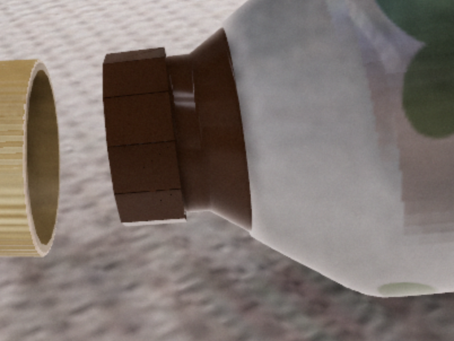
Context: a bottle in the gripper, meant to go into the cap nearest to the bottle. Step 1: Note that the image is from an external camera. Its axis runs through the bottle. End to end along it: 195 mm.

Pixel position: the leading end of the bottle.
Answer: [115, 139]
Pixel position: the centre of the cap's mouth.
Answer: [44, 155]
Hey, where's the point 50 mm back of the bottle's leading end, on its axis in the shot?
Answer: [397, 111]
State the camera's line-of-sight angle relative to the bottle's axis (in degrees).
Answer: 84 degrees
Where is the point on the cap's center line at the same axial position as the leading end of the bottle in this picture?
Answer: [117, 154]
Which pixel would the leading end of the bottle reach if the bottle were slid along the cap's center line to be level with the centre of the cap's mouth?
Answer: [41, 141]
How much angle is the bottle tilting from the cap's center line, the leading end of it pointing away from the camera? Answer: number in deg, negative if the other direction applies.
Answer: 1
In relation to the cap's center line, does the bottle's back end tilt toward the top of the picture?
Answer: Yes
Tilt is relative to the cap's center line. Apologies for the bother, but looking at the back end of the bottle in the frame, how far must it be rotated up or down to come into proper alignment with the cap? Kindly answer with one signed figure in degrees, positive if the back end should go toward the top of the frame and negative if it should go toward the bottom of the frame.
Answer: -4°
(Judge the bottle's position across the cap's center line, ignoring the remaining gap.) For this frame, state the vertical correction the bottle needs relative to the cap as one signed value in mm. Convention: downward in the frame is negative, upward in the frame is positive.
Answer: -2.9 mm
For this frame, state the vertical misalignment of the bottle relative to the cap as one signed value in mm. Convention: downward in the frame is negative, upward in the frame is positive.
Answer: +2.9 mm
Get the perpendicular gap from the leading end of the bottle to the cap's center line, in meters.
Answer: 0.0039 m
